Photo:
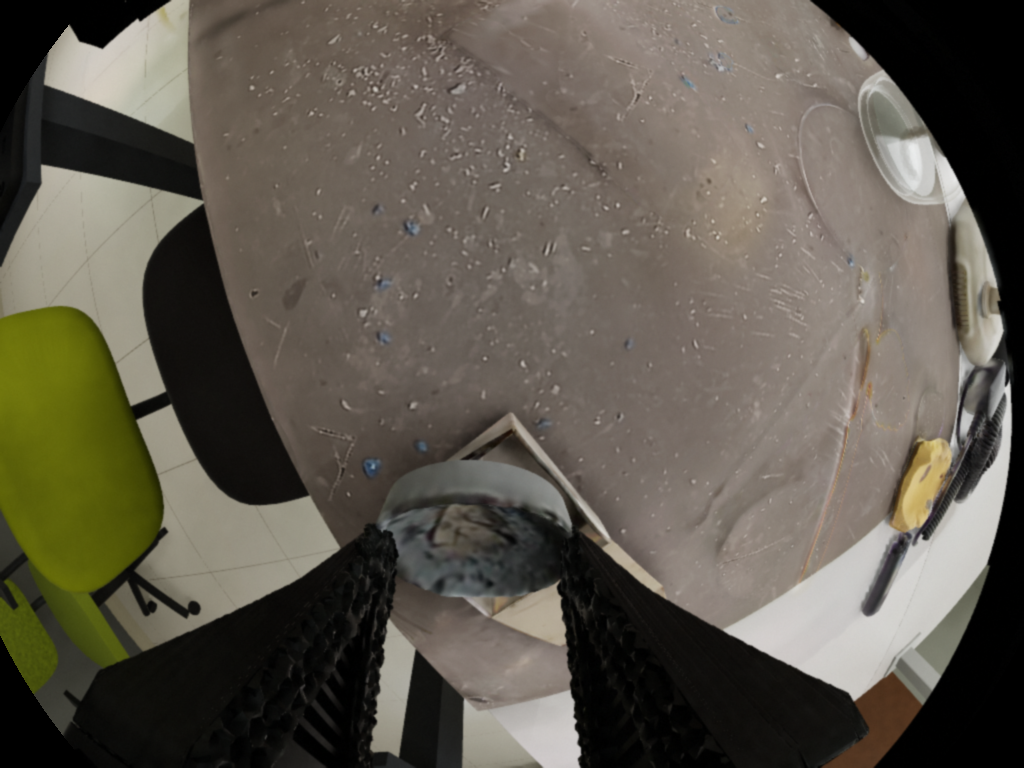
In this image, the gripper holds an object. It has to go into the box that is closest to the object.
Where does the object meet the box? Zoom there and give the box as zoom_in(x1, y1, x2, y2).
zoom_in(260, 230, 690, 660)
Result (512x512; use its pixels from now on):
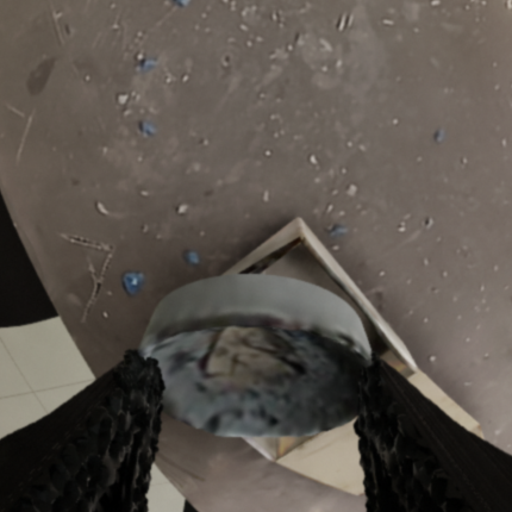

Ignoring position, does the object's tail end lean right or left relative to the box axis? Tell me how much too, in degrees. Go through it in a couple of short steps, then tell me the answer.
Leading end at (256, 344)
10 mm back along its center line: (255, 381)
If it were straight, that would be at (255, 369)
The difference has a component of 0.5 px left
At about 4.73 px/mm, that's 0.5 / 4.73 = 0.1 mm
Its tail end leans asin(0.1 / 10) = 1° that way, so its leading end points right
=> 1° left

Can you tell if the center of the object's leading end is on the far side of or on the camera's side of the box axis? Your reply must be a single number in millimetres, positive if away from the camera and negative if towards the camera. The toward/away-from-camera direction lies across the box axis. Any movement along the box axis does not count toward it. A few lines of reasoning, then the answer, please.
Leading end at (256, 344), box at (287, 367)
Gap along the axis ≈ 11.2 mm
Pushed straight in, it lands at (257, 320)
Its miss has a component of 47.4 px towards the camera
Scale that way ≈ 3.24 px/mm
Offset = 47.4 / 3.24 = 14.6 mm
=> -14.6

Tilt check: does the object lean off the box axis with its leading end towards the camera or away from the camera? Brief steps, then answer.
If it were straight, the object would be seen about 32° from end-on
It's seen about 55° from end-on
Its tail end leans 55 - 32 = 23° away from the camera, so its leading end points towards the camera
=> Towards
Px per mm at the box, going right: 3.8
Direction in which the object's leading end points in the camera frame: [-0.04, -0.57, 0.82]
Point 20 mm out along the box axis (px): (290, 416)
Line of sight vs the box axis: 35°
